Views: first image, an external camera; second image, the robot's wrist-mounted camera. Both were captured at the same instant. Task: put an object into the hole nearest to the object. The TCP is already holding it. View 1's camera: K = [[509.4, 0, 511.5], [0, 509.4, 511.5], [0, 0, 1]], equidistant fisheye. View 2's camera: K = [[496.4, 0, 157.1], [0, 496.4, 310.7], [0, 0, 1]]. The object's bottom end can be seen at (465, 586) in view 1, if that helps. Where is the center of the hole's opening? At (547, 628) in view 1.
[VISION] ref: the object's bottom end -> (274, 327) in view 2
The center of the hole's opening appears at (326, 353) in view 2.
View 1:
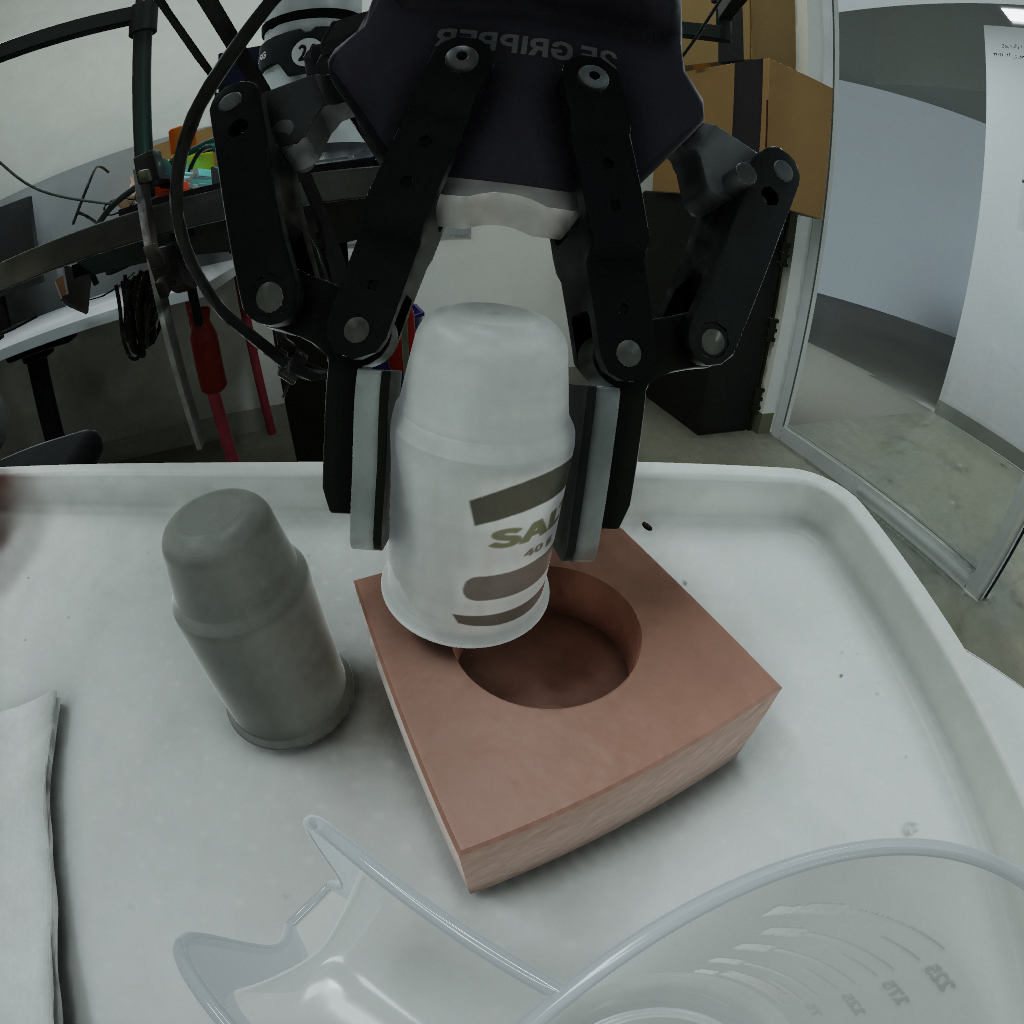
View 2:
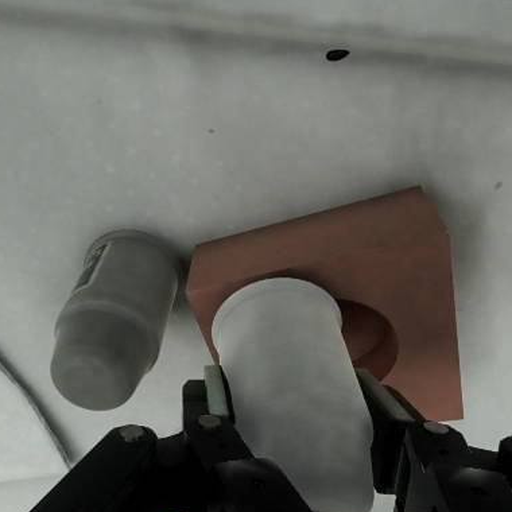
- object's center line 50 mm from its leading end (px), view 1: (483, 415)
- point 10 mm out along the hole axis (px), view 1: (549, 601)
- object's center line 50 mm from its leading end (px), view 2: (299, 443)
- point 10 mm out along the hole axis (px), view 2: (329, 371)
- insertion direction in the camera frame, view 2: [0.17, -0.59, 0.79]
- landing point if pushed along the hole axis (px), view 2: (274, 320)
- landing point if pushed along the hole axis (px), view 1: (466, 597)
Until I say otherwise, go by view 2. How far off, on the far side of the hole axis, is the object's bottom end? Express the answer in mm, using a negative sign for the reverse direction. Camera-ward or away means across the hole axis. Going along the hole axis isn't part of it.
-17
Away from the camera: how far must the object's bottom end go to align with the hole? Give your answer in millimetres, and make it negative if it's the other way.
+17
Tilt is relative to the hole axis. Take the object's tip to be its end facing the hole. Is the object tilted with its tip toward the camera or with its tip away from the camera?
It's tilted 3° with its tip toward the camera.
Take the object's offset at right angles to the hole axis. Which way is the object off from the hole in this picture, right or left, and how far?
Left, 17 mm
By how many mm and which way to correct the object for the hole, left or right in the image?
17 mm right
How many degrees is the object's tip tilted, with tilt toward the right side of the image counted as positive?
-6°
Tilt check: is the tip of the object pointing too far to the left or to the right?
left
